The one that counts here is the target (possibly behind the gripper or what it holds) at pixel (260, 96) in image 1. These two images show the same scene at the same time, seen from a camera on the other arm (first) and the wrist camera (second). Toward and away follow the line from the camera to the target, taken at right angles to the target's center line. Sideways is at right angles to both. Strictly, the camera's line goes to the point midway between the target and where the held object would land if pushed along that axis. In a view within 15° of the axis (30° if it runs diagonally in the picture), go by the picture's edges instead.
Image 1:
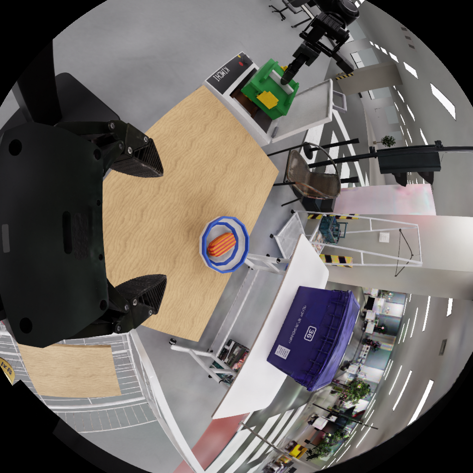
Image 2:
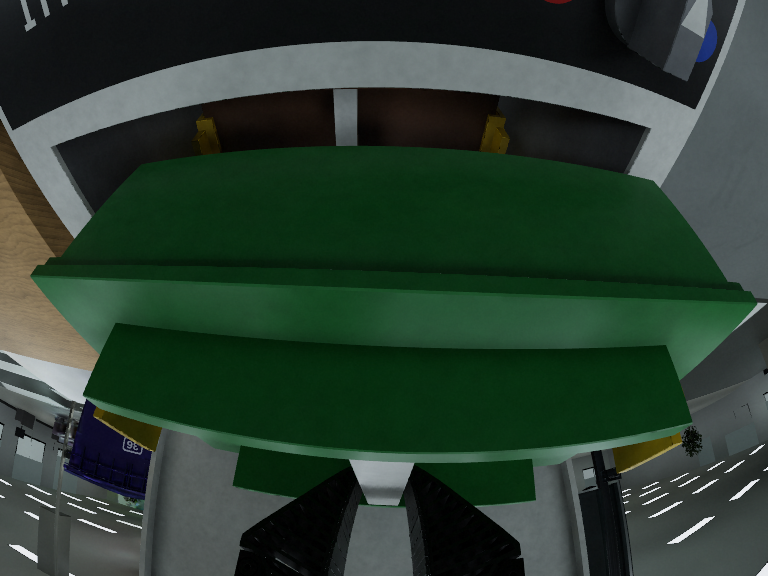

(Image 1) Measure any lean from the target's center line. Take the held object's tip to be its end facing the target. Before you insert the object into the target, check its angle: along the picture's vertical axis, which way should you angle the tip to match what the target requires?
Up
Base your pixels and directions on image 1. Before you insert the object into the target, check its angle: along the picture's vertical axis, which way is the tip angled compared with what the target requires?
Down
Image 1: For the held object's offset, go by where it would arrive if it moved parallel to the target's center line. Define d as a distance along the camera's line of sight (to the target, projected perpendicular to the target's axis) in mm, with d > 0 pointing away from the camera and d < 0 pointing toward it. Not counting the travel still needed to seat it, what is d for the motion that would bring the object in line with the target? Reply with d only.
-22
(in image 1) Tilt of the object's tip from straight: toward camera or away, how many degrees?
Away, 7°
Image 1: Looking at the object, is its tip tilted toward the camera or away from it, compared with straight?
away
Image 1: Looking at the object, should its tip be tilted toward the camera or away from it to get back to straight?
toward
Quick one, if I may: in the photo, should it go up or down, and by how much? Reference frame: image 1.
Down, 6 mm
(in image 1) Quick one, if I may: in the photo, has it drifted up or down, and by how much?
Up, 6 mm
